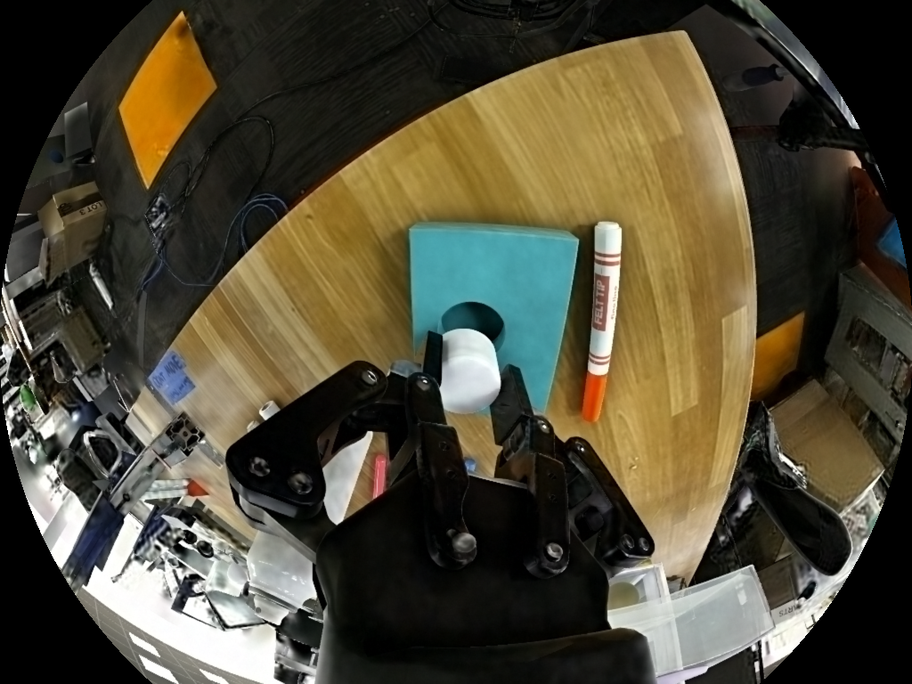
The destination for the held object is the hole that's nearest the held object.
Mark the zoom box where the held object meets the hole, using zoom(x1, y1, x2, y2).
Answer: zoom(400, 260, 550, 410)
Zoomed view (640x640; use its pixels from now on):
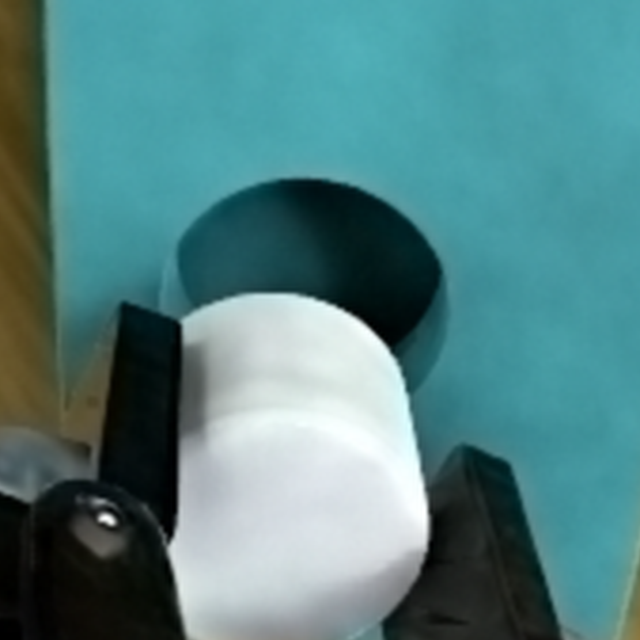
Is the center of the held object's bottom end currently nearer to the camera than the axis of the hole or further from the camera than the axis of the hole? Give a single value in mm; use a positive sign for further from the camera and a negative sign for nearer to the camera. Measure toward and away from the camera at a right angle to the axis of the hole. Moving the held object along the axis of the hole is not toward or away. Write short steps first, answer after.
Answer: Leading end at (267, 416), hole at (304, 313)
Gap along the axis ≈ 10.6 mm
Pushed straight in, it lands at (273, 371)
Its miss has a component of 61.9 px further from the camera
Scale that way ≈ 6.84 px/mm
Offset = 61.9 / 6.84 = 9.0 mm
Answer: 9.0
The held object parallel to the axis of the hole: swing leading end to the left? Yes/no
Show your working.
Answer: Leading end at (267, 416)
20 mm back along its center line: (273, 516)
If it were straight, that would be at (255, 515)
The difference has a component of 17.8 px to the right
At about 9.08 px/mm, that's 17.8 / 9.08 = 2.0 mm
Its back end leans asin(2.0 / 20) = 6° that way, so its leading end points to the left
Answer: no
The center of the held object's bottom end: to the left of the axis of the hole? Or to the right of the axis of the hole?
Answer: left
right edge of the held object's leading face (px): (405, 424)
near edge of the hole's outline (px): (319, 179)
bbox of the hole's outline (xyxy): [160, 178, 449, 434]
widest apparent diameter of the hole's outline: 289 px
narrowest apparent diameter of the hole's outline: 255 px
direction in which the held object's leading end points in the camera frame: [-0.01, -0.51, 0.86]
